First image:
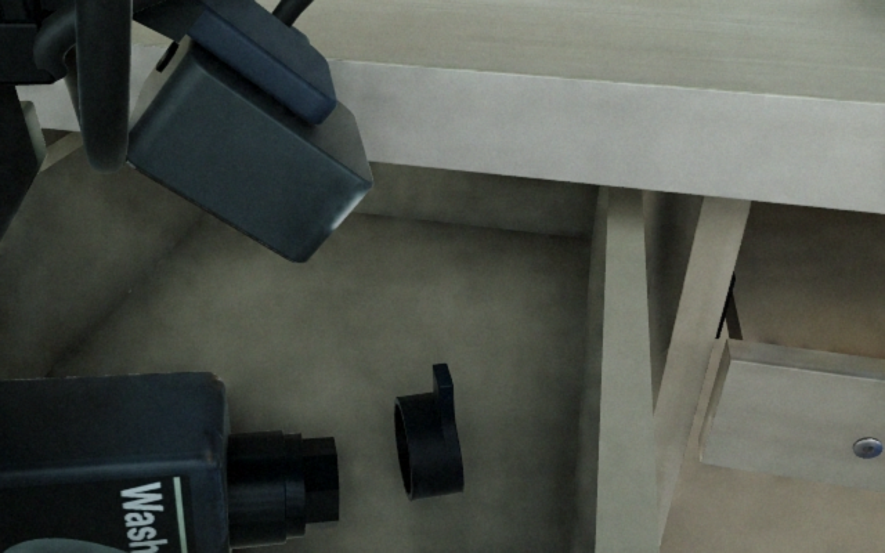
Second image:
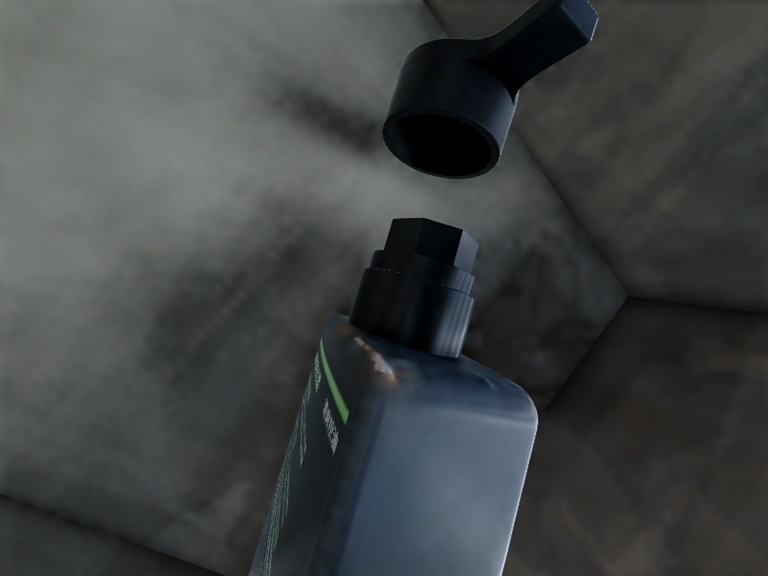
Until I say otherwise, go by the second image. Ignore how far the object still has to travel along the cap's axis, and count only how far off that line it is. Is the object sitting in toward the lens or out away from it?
out
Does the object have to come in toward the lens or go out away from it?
in
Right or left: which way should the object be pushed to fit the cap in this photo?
It should be pushed to the left.
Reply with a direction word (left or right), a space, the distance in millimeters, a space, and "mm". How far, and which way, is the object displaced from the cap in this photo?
right 5.1 mm
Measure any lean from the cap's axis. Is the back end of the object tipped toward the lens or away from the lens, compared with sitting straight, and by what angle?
Toward the lens, 5°
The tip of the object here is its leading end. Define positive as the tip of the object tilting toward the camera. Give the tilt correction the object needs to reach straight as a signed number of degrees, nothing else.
5
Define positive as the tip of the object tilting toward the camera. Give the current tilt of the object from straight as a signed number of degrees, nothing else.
-5
